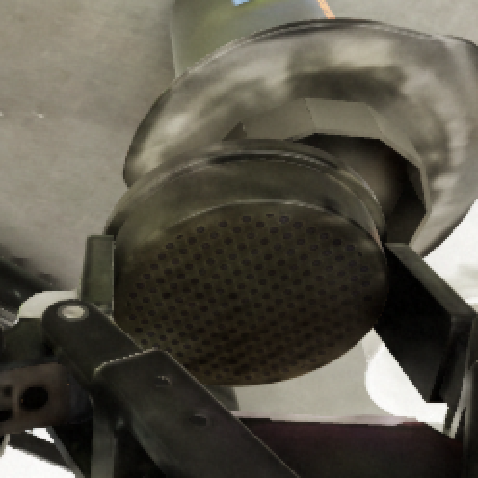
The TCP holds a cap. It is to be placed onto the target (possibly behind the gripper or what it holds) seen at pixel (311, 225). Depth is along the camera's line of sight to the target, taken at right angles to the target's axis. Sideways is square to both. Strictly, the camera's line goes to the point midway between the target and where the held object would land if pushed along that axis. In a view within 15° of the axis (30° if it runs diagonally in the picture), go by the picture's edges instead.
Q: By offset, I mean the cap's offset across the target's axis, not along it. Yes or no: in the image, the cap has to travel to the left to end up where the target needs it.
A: No
